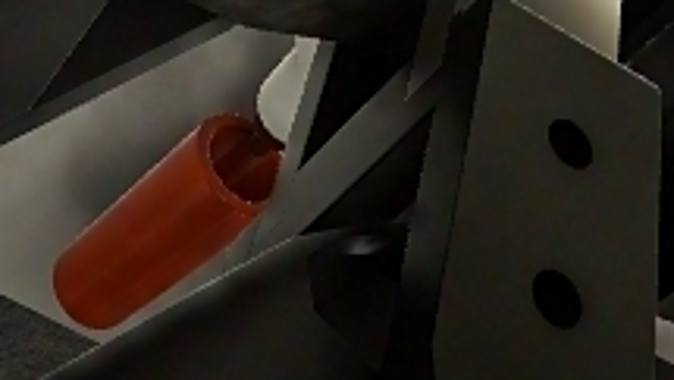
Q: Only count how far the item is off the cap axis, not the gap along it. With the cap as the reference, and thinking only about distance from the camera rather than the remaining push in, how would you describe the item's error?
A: Closer to the camera than the target
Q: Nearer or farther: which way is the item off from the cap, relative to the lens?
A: Nearer
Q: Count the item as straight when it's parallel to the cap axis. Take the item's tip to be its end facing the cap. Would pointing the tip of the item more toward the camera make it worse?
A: No
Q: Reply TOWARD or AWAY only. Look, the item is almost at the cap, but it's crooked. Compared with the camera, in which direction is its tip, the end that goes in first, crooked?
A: AWAY
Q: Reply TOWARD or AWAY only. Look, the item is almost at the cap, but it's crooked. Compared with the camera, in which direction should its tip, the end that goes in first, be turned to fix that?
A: TOWARD
